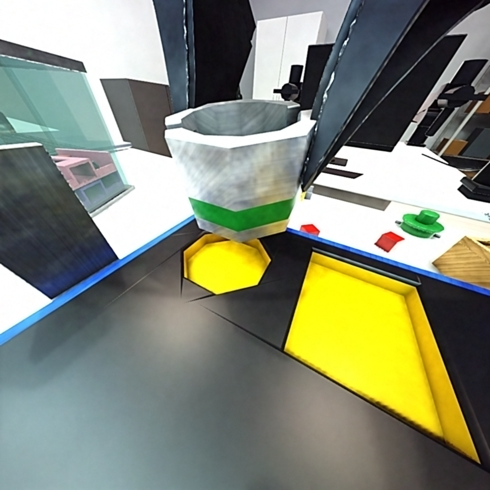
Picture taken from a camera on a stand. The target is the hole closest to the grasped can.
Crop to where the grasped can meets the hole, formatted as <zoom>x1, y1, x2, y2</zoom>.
<zoom>100, 60, 350, 310</zoom>
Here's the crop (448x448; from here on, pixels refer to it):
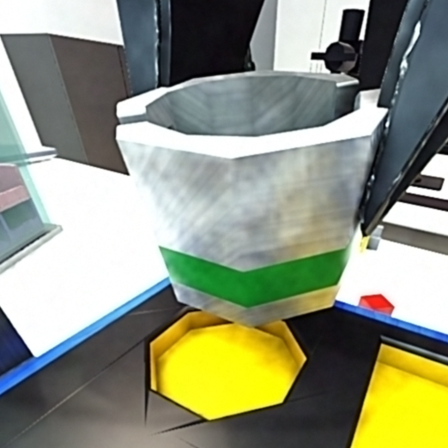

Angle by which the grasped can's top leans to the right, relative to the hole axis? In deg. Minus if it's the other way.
-6

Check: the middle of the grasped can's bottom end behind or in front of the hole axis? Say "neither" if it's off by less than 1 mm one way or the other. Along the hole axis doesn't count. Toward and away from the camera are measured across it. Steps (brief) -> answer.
Leading end at (260, 257), hole at (228, 346)
Gap along the axis ≈ 27.0 mm
Pushed straight in, it lands at (255, 339)
Its miss has a component of 7.2 px away from the viewer
Scale that way ≈ 2.3 px/mm
Offset = 7.2 / 2.3 = 3.1 mm
=> behind

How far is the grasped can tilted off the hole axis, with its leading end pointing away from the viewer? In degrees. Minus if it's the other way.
10

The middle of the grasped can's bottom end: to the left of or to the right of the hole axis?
right
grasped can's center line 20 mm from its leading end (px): (255, 167)
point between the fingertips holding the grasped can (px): (252, 210)
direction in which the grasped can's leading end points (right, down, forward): [0.04, 0.62, 0.78]
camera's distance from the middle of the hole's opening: 8.3 cm
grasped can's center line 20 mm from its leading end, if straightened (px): (265, 161)
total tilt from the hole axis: 12°
